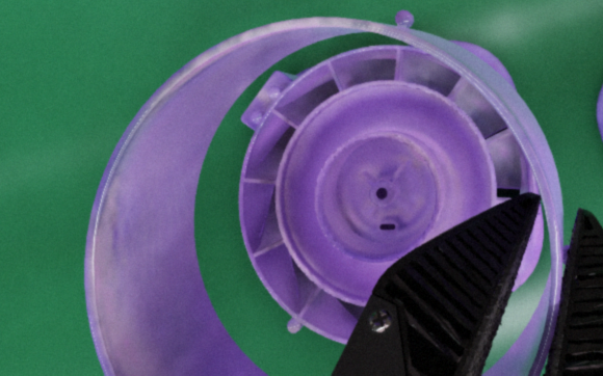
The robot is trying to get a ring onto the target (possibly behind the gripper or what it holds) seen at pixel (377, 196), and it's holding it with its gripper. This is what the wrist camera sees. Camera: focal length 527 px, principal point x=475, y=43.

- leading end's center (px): x=370, y=214
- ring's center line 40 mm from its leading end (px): x=328, y=248
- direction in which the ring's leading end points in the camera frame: [0.07, 0.10, 0.99]
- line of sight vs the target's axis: 13°
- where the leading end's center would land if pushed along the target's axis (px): x=387, y=200
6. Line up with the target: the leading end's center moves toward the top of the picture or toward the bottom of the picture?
up
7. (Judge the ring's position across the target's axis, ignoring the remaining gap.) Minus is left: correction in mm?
-4.2 mm
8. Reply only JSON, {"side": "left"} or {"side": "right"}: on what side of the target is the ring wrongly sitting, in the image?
{"side": "right"}
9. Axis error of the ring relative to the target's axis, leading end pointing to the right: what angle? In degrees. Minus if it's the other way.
4
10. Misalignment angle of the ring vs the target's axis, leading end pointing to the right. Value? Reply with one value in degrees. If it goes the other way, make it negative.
4
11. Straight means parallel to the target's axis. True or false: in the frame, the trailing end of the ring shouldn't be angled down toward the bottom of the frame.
True
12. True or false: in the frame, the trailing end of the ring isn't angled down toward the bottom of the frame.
False
